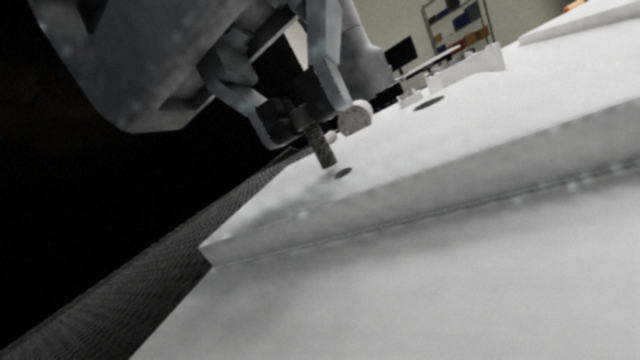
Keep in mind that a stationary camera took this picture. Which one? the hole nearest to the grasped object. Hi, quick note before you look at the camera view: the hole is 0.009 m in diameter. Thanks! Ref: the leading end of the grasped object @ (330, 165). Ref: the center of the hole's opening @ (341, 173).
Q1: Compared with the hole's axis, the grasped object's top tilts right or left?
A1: right

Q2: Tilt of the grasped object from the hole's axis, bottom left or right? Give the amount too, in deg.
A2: left, 2 degrees

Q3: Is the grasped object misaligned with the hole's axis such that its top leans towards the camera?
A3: no

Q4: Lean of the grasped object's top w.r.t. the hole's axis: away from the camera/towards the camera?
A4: away

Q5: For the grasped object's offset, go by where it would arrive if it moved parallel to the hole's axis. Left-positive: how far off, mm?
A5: 2.7 mm

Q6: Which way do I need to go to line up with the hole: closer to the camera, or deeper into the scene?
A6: Closer to the camera.

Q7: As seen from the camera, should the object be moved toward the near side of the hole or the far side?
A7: near
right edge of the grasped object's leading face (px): (338, 161)
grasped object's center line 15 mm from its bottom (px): (315, 136)
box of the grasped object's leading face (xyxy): [322, 161, 338, 169]
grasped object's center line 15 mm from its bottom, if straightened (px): (314, 136)
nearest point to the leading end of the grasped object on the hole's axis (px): (338, 168)
